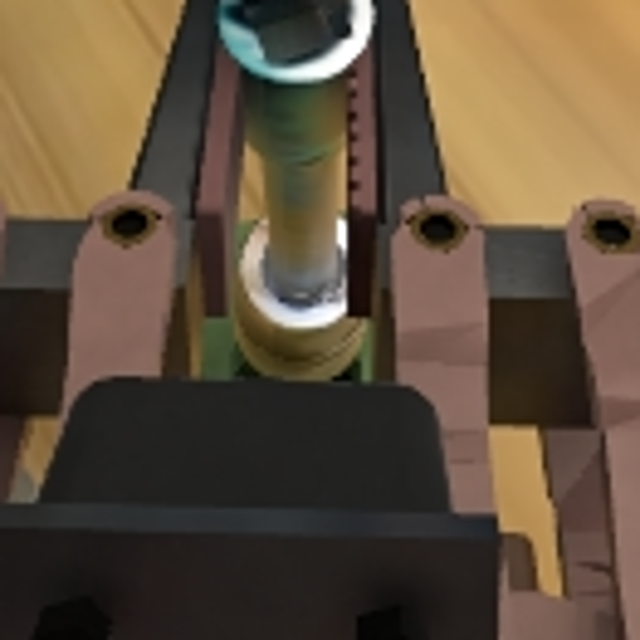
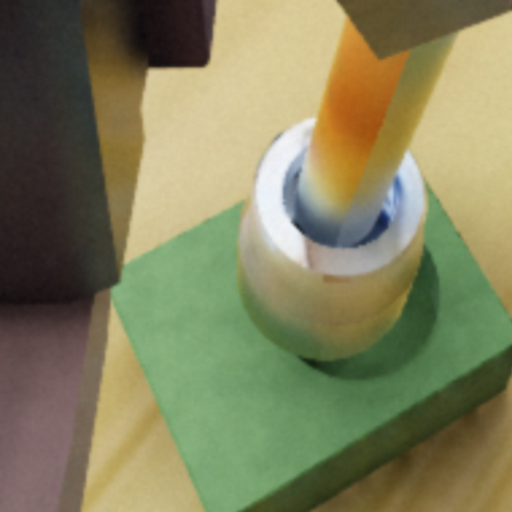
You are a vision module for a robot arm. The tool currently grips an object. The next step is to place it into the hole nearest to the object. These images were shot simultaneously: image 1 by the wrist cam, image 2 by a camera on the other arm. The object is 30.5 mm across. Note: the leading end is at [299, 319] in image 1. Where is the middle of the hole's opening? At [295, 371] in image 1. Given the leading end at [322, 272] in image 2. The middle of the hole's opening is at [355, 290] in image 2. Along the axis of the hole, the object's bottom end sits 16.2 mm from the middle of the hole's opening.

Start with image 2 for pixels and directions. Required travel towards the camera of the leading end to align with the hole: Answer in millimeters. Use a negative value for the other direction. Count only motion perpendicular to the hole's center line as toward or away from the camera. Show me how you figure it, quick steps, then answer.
Image 2: leading end at [322, 272], hole at [355, 290]
Image 1: leading end at [299, 319], hole at [295, 371]
Let g be the gap along the axis, d the offset away from image 2's camera, and s the offset to the right in image 2
s ≈ -5.8 mm
In image 2 it looks 2.9 mm out along the axis: 0.28 g + 0.96 d + 0.04 s = 2.9
In image 1 it looks 11.5 mm out along the axis: 0.36 g - 0.27 d - 0.89 s = 11.5
Solving: g = 16.5 mm, d = -1.5 mm
=> -1.5

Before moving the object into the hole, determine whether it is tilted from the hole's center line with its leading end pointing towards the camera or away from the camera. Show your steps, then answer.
If it were straight, the object would be seen about 17° from end-on
It's seen about 20° from end-on
Its back end leans 20 - 17 = 3° away from the camera, so its leading end points towards the camera
=> Towards

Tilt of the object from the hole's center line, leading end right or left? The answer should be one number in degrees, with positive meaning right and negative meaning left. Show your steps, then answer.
Leading end at [322, 272]
50 mm back along its center line: [348, 154]
If it were straight, that would be at [316, 164]
The difference has a component of 33.1 px right
At about 6.83 px/mm, that's 33.1 / 6.83 = 4.8 mm
Its back end leans asin(4.8 / 50) = 6° that way, so its leading end points left
=> -6
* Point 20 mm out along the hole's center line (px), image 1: [297, 337]
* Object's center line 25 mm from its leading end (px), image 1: [302, 282]
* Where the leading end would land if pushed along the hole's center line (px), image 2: [324, 299]
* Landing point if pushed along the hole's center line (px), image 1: [297, 347]

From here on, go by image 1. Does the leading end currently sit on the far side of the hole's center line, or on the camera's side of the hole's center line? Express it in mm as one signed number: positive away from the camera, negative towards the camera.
+6.0
